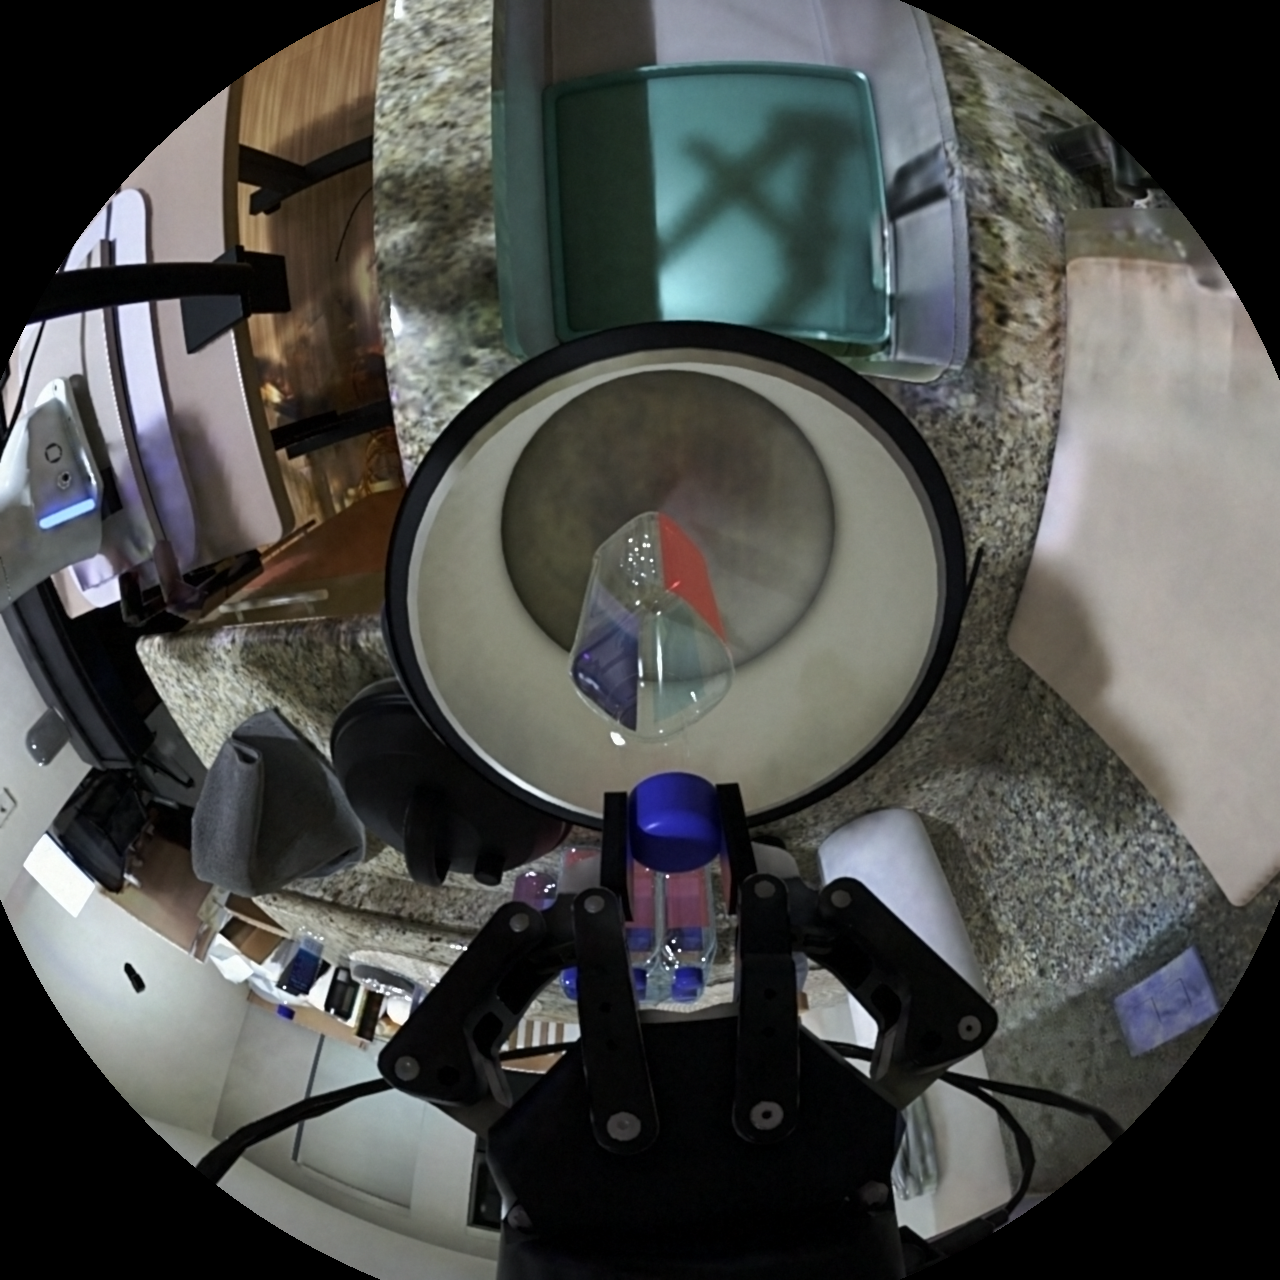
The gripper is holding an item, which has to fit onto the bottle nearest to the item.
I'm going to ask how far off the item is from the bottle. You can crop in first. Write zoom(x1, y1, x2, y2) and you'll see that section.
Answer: zoom(580, 690, 810, 920)
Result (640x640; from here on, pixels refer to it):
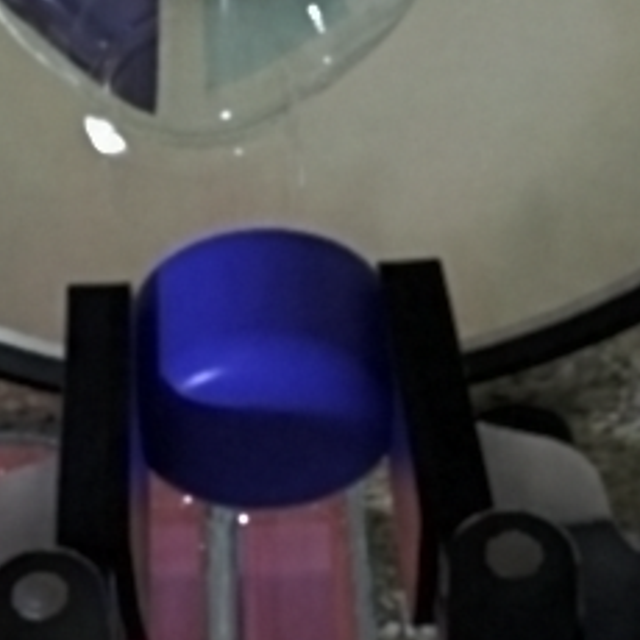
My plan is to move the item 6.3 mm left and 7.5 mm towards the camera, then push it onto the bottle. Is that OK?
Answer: Not yet. Swing the item's rear end 6° away from the camera, pivoting on its leading end. Then make that move, and slide it straight on.
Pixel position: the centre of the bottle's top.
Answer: (204, 180)
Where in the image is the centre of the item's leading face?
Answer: (261, 319)
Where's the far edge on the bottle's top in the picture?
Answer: (208, 246)
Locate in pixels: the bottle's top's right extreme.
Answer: (306, 176)
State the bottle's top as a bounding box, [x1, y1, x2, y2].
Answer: [102, 107, 305, 246]
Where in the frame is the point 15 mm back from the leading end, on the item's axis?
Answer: (265, 414)
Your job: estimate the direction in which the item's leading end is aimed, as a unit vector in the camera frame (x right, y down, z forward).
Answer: [0.02, -0.46, 0.89]
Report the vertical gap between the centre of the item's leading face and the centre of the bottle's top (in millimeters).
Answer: 16.7
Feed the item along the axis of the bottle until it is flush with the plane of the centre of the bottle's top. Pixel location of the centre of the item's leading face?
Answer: (255, 218)
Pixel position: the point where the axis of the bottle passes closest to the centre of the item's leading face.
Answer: (206, 283)
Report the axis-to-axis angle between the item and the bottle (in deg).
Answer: 6
